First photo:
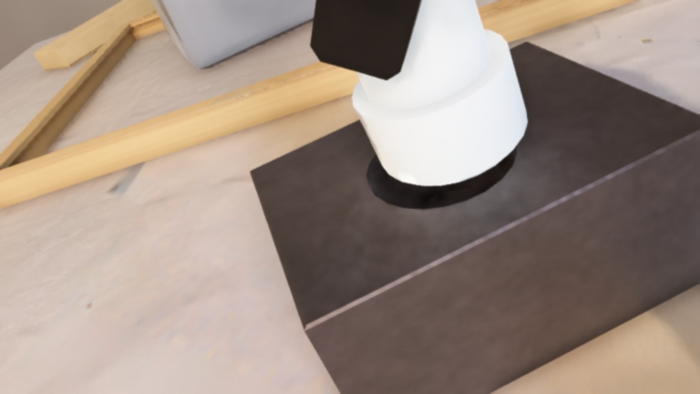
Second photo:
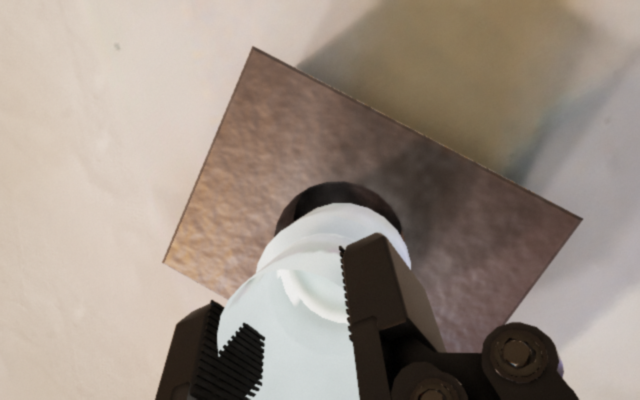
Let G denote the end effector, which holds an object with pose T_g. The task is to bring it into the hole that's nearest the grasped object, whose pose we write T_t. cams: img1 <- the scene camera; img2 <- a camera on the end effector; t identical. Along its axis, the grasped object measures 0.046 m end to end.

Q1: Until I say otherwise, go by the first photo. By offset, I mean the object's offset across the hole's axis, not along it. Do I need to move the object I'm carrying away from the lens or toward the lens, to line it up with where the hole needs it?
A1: I need to move it away from the lens.
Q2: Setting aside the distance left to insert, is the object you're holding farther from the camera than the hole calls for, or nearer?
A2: Nearer
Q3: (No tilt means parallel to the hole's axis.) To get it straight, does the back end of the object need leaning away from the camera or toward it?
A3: Away from the camera
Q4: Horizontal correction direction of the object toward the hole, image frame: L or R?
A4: L
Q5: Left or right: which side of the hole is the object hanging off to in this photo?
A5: right
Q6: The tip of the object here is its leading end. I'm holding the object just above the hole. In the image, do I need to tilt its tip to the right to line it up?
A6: No
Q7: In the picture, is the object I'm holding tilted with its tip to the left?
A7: No
